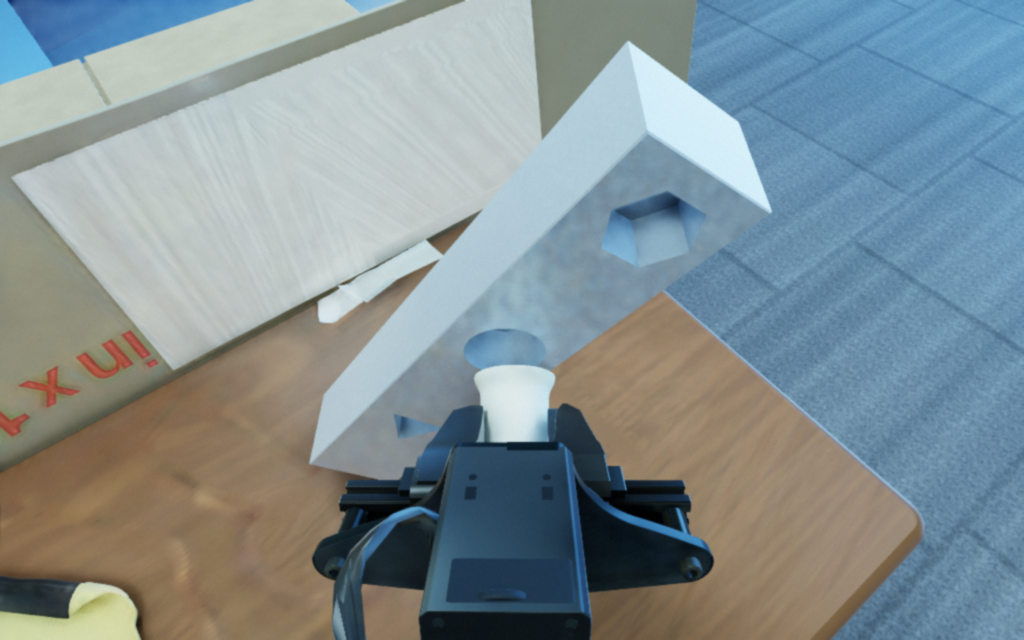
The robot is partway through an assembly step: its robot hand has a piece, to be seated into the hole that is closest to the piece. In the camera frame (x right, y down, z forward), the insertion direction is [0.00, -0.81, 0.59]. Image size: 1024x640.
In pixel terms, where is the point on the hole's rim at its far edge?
(505, 373)
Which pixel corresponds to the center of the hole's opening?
(504, 352)
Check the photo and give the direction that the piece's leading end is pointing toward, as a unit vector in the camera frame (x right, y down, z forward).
[0.00, -0.92, 0.39]
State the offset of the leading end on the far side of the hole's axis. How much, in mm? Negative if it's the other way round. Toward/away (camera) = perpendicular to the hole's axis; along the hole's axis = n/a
+1.9
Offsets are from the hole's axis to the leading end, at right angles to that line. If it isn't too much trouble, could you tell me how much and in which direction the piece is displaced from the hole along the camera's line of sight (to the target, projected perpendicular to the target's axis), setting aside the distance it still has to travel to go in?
1.9 mm away from the camera
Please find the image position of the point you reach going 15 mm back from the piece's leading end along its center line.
(514, 417)
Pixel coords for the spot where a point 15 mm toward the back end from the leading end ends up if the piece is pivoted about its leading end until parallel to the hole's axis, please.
(514, 414)
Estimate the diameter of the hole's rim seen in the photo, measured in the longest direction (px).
83
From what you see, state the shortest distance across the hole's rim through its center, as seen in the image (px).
45
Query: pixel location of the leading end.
(514, 377)
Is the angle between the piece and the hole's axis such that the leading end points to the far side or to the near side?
Near side
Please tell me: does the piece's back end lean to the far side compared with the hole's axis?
Yes
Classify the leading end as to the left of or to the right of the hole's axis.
Right
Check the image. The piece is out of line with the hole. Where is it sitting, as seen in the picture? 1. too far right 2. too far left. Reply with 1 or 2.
1
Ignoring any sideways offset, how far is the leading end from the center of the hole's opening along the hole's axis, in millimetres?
9.8 mm
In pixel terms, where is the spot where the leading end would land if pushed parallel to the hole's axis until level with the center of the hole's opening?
(514, 355)
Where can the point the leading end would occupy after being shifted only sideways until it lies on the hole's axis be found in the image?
(504, 374)
